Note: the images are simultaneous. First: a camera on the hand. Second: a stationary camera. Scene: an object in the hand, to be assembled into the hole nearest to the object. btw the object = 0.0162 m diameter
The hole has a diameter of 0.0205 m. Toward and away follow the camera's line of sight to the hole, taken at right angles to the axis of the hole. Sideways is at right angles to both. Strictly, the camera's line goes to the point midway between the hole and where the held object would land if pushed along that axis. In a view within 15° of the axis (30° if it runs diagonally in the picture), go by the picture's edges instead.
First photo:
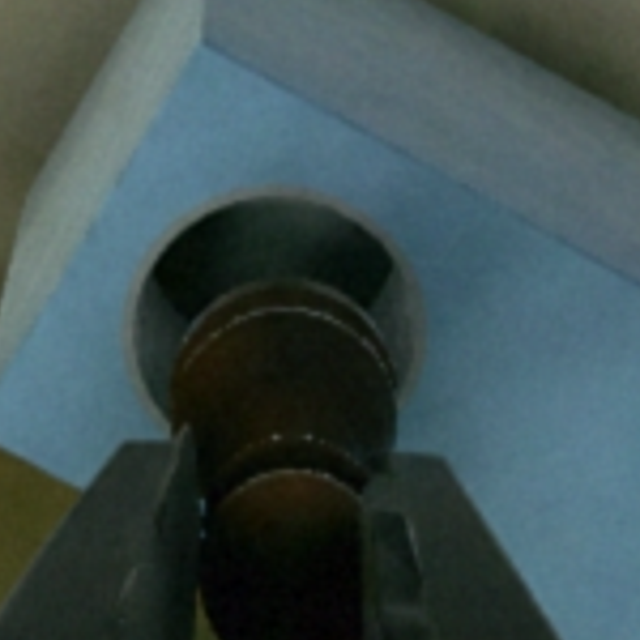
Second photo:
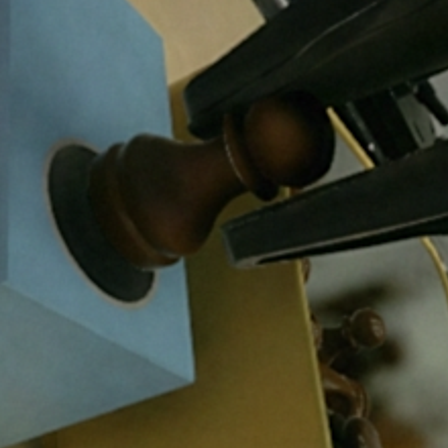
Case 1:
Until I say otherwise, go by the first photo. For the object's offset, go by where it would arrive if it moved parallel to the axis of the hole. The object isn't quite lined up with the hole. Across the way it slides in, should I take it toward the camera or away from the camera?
toward
